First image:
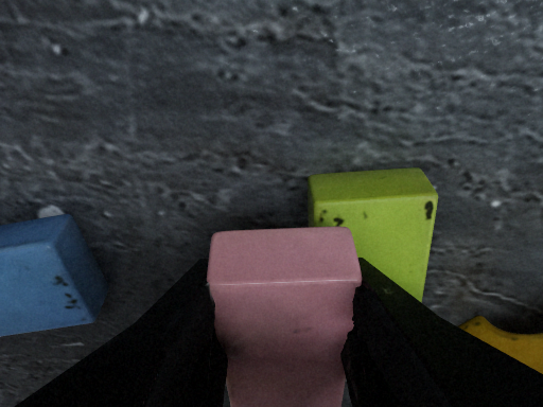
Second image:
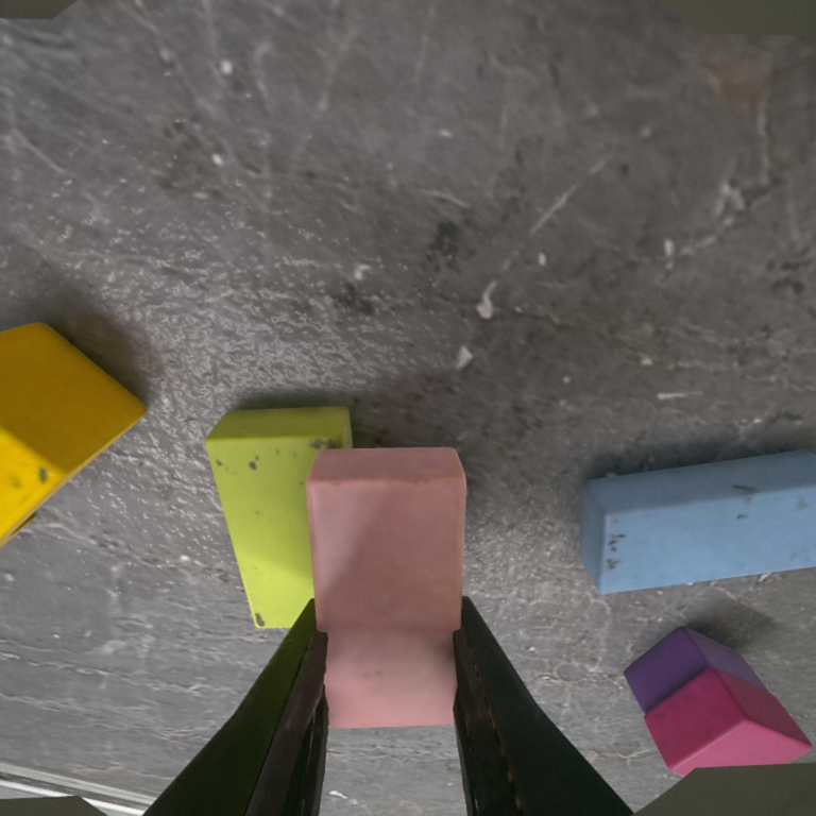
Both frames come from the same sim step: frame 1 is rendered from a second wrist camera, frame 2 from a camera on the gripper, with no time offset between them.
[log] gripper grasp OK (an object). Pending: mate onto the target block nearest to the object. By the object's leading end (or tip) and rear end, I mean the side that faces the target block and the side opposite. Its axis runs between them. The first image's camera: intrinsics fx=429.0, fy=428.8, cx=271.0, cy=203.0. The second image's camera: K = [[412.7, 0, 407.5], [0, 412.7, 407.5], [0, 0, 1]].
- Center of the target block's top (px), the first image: (370, 294)
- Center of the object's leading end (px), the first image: (283, 312)
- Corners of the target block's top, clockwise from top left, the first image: (312, 202), (441, 193), (414, 365), (316, 370)
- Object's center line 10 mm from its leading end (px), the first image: (285, 347)
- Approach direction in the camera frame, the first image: [-0.02, -0.52, 0.85]
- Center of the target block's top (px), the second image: (292, 545)
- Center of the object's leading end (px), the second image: (389, 566)
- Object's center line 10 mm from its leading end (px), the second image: (388, 598)
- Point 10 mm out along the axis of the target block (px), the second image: (282, 578)
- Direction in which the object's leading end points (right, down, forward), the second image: [-0.03, -0.29, 0.96]
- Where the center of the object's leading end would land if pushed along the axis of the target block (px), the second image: (389, 546)
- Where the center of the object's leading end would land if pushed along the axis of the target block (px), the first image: (282, 294)
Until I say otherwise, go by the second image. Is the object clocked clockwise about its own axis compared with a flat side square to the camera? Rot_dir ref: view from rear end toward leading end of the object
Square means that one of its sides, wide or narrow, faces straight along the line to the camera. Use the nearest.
No
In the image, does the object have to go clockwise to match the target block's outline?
No.
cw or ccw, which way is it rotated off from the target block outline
cw
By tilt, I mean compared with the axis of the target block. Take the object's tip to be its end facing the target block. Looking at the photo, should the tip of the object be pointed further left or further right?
It should be pointed further left.
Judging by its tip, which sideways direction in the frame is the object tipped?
Right
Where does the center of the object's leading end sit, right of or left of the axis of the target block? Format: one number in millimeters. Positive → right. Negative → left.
23.6
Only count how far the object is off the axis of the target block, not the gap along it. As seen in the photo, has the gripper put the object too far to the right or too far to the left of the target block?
It has put it too far to the right.
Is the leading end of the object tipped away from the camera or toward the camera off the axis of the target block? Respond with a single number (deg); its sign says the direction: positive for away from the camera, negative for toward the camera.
8
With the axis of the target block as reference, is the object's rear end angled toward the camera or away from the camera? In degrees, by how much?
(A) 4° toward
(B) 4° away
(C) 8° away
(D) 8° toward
D
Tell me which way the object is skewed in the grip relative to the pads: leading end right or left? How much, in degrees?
0°
